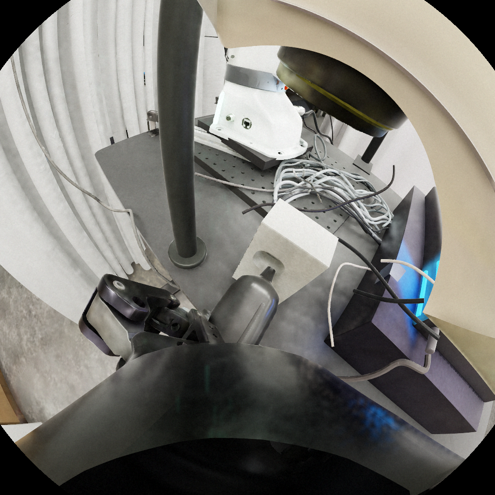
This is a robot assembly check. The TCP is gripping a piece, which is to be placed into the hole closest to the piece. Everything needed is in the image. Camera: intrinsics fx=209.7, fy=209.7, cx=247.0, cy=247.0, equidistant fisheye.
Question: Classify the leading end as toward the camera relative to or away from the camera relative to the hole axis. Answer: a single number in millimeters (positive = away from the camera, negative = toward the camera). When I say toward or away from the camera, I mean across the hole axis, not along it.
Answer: 2
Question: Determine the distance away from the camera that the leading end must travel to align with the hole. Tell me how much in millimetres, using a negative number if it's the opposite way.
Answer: -2
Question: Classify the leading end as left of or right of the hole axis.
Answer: Right
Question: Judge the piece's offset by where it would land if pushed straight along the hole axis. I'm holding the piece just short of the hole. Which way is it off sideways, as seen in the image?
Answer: Right.
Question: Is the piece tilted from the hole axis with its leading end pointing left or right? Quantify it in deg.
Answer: 0°
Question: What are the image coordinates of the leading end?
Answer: (270, 269)
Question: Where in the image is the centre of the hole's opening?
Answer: (268, 264)
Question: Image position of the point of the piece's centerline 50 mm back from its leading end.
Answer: (244, 312)
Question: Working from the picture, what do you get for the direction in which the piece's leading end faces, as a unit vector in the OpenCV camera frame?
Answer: [0.50, -0.67, 0.55]
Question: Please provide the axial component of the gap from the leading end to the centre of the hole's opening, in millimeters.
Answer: 3 mm
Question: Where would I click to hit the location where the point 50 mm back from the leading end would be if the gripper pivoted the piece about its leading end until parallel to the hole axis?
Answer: (244, 312)
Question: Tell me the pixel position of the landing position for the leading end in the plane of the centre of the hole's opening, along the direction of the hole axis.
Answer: (272, 267)
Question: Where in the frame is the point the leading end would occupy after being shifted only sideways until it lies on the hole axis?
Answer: (266, 266)
